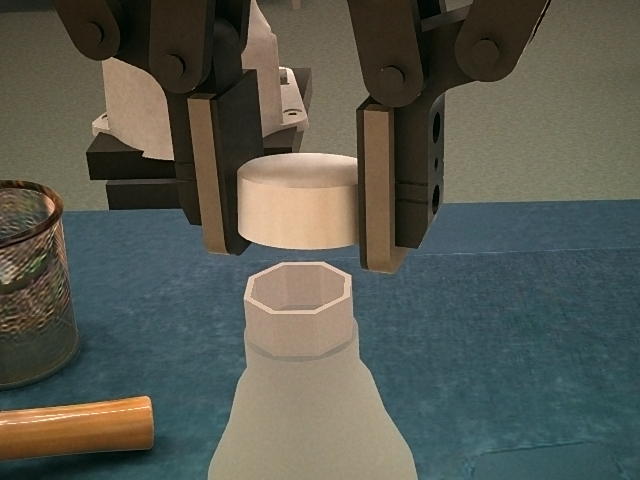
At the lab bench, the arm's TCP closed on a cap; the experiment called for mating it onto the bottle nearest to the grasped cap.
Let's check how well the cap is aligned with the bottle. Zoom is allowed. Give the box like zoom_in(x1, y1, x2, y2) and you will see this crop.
zoom_in(180, 90, 440, 350)
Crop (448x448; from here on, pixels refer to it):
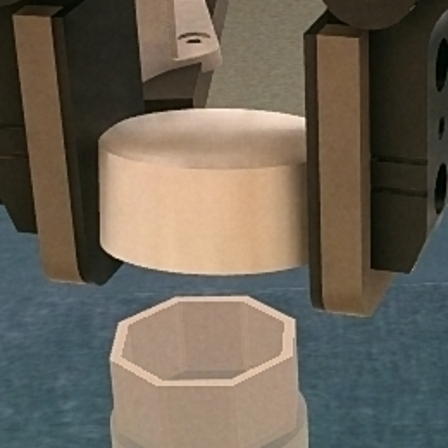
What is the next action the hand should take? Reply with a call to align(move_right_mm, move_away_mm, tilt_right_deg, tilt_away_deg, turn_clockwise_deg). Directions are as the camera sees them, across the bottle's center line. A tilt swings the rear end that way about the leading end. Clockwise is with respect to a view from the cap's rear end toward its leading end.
align(-2.9, -3.2, -4, -10, 0)
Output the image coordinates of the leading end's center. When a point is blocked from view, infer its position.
[219, 239]
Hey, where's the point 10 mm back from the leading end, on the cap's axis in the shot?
[219, 163]
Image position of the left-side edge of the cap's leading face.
[100, 239]
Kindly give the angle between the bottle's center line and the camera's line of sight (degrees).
61
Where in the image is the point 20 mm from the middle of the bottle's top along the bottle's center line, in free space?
[193, 199]
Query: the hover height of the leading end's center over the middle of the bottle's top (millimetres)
13
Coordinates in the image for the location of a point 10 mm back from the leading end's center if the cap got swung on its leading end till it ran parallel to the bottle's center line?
[214, 168]
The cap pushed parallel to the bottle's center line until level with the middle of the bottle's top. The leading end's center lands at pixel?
[225, 325]
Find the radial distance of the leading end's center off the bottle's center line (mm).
4
